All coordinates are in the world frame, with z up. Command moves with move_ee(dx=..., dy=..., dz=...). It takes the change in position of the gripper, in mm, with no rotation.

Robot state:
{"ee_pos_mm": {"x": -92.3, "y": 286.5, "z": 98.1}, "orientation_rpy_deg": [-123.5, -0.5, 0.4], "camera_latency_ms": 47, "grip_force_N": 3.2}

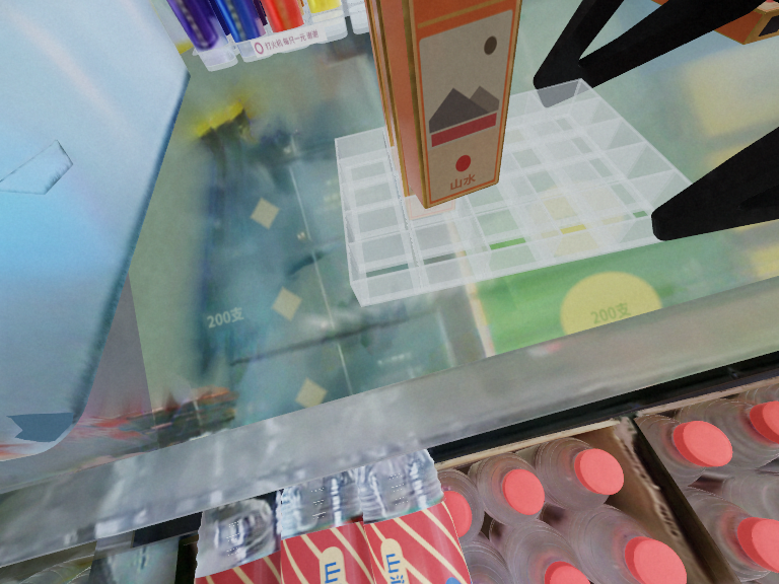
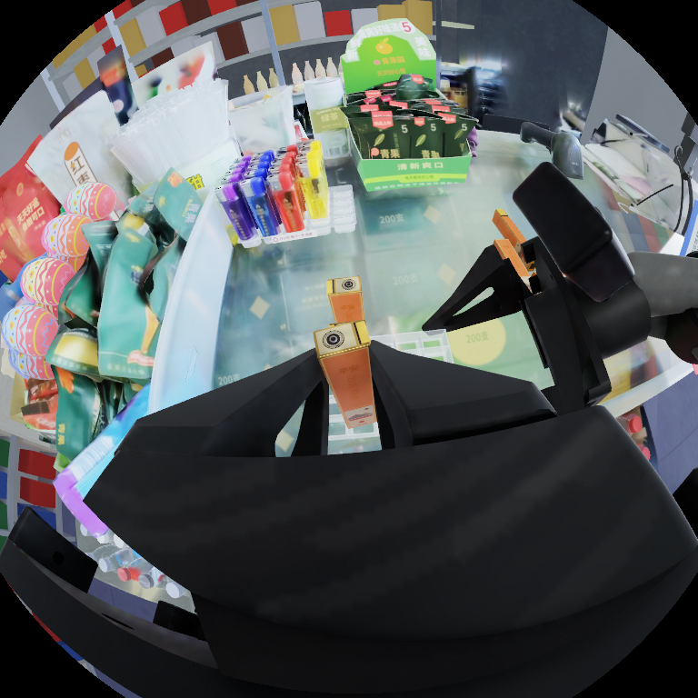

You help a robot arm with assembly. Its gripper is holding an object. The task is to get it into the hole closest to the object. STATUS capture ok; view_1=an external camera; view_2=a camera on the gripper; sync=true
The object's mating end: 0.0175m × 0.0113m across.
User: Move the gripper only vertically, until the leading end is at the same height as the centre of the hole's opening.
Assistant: move_ee(dx=0.0, dy=0.0, dz=-20.0)

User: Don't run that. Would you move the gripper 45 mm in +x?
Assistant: move_ee(dx=45.0, dy=0.0, dz=0.0)
